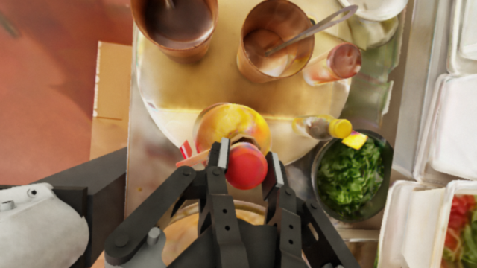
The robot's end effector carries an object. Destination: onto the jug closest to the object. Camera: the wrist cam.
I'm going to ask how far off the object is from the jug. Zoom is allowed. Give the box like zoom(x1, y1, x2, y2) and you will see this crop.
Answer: zoom(200, 110, 300, 210)
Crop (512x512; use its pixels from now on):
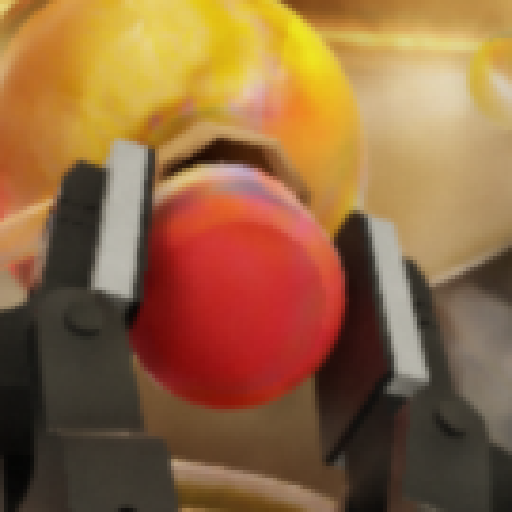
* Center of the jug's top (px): (232, 212)
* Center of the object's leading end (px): (217, 262)
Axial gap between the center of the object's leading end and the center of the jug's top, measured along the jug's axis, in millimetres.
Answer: Hard to tell when looking along the axis: roughly 0 to 9 mm. A side view would settle it.
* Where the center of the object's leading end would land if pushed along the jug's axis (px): (212, 256)
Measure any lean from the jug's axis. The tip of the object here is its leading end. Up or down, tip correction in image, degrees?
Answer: Down 7°
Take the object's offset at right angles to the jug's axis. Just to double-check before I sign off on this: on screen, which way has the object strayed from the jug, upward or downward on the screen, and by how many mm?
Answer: Downward, 7.8 mm
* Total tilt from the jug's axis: 7°
